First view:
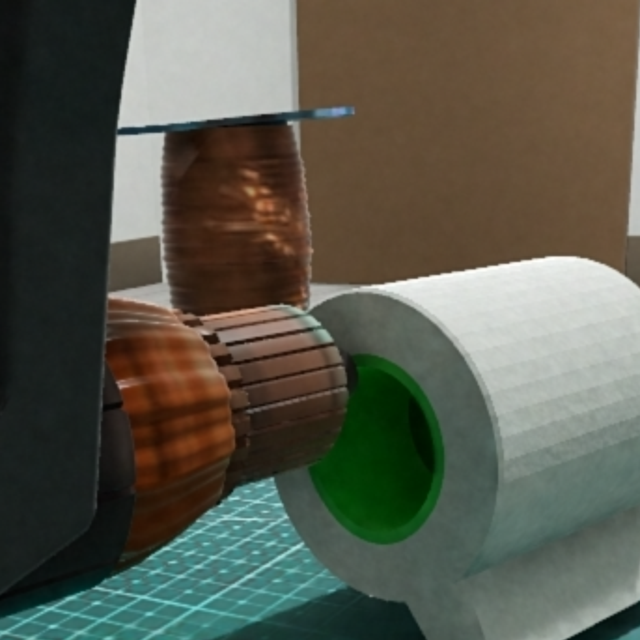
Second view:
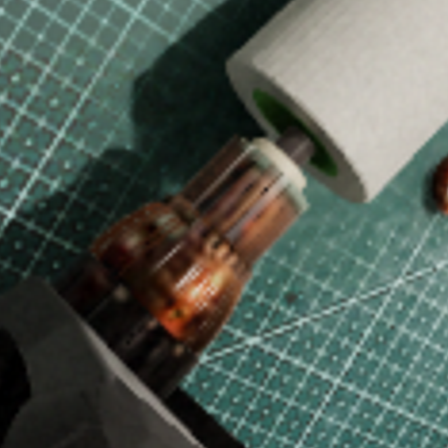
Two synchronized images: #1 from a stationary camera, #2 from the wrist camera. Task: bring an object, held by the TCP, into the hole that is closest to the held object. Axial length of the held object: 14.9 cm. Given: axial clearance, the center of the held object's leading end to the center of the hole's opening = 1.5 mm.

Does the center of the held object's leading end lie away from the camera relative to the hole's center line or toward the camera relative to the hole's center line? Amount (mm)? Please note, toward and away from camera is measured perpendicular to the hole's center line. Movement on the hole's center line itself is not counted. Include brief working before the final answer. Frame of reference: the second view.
The second view: leading end at x=303, y=137, hole at x=294, y=133
The first view: leading end at x=340, y=374, hole at x=370, y=451
Let g be the gap along the axis, d the offset away from the second view's camera, and s the offset downward in the second view
s ≈ 1.7 mm
In the second view it looks -0.7 mm out along the axis: 0.98 g + 0.22 d = -0.7
In the first view it looks -10.1 mm across the axis (down is positive): 0.99 d - 0.15 s = -10.1
Solving: g = 1.5 mm, d = -9.9 mm
So: Toward, 9.9 mm
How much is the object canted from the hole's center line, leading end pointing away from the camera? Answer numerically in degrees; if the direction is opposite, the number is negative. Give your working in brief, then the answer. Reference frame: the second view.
If it were straight, the object would be seen about 77° from end-on
It's seen about 78° from end-on
Its rear end leans 78 - 77 = 1° away from the camera, so its leading end points toward the camera
So: -1
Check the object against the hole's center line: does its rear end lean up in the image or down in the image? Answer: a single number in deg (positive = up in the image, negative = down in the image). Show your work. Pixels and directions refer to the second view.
Leading end at x=303, y=137
30 mm back along its center line: x=192, y=251
If it were straight, that would be at x=189, y=248
The difference has a component of 4.5 px down in the image
At about 5.46 px/mm, that's 4.5 / 5.46 = 0.8 mm
Its rear end leans asin(0.8 / 30) = 2° that way, so its leading end points up in the image
So: -2
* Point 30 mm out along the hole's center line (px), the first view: x=181, y=506
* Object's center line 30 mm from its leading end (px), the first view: x=149, y=419
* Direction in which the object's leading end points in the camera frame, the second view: [0.69, -0.68, 0.24]
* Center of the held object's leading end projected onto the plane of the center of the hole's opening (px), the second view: x=309, y=131
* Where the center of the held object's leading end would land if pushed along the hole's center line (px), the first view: x=348, y=372
